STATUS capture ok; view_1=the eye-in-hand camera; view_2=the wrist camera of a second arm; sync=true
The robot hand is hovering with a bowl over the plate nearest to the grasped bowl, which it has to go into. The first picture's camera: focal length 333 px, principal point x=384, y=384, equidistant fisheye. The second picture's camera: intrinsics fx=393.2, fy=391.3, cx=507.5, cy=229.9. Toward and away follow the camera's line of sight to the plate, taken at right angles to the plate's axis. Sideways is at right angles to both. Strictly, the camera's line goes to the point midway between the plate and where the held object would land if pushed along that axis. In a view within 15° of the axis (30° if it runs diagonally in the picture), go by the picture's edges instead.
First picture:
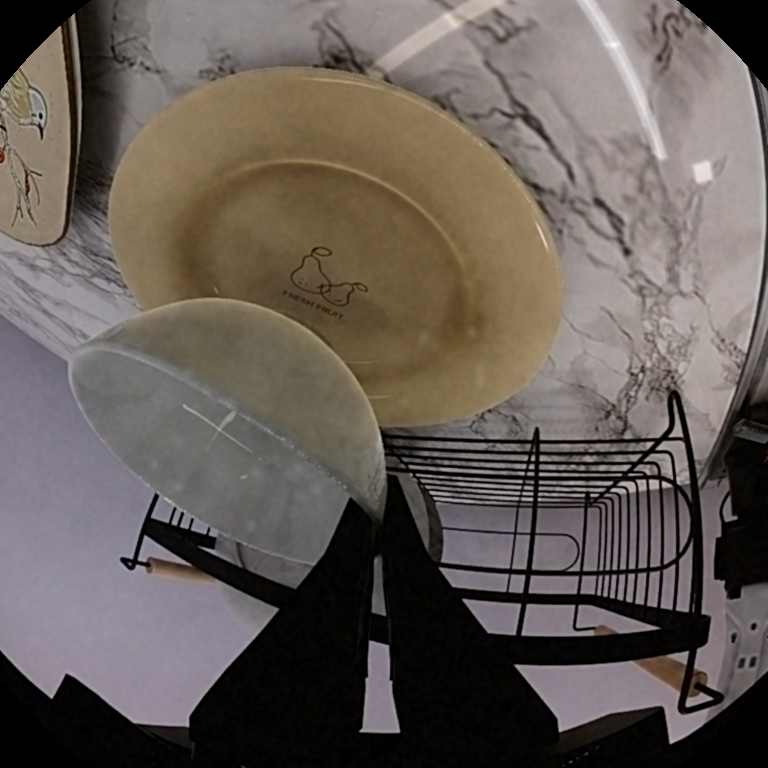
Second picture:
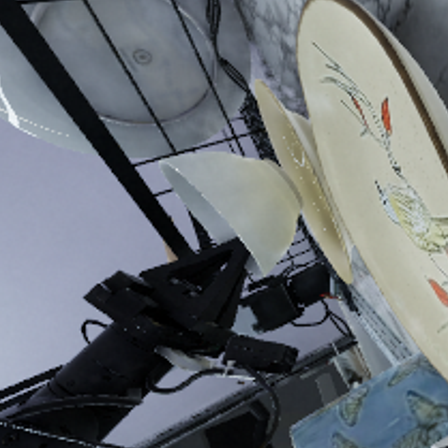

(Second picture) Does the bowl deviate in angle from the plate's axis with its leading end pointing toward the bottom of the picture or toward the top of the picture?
up
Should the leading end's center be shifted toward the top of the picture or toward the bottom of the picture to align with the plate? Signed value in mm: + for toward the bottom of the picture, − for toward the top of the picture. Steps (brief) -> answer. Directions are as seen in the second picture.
Leading end at x=284, y=184, plate at x=303, y=189
Gap along the axis ≈ 12.5 mm
Pushed straight in, it lands at x=298, y=179
Its miss has a component of 11.2 px toward the top of the picture
Scale that way ≈ 1.11 px/mm
Offset = 11.2 / 1.11 = 10.1 mm
Final answer: 10.1
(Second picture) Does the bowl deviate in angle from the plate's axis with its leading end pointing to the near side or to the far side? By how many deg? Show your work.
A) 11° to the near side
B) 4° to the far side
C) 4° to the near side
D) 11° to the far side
If it were straight, the bowl would be seen about 85° from end-on
It's seen about 74° from end-on
Its tail end leans 85 - 74 = 11° to the near side, so its leading end points to the far side
Final answer: D
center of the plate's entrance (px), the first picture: x=304, y=327
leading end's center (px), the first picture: x=285, y=360
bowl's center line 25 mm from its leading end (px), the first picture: x=258, y=403
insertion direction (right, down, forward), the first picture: [0.19, -0.86, 0.48]
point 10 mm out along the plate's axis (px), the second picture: x=291, y=193
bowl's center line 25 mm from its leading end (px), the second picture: x=258, y=198
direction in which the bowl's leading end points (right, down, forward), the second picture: [0.58, -0.57, 0.58]
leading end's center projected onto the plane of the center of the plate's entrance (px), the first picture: x=295, y=337
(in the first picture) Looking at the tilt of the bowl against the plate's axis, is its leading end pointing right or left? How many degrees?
9° right
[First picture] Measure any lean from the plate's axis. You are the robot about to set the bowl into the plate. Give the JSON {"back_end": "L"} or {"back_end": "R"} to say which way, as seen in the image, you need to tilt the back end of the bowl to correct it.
{"back_end": "R"}
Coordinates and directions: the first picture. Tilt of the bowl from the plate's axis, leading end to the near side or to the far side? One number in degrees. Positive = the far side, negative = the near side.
14
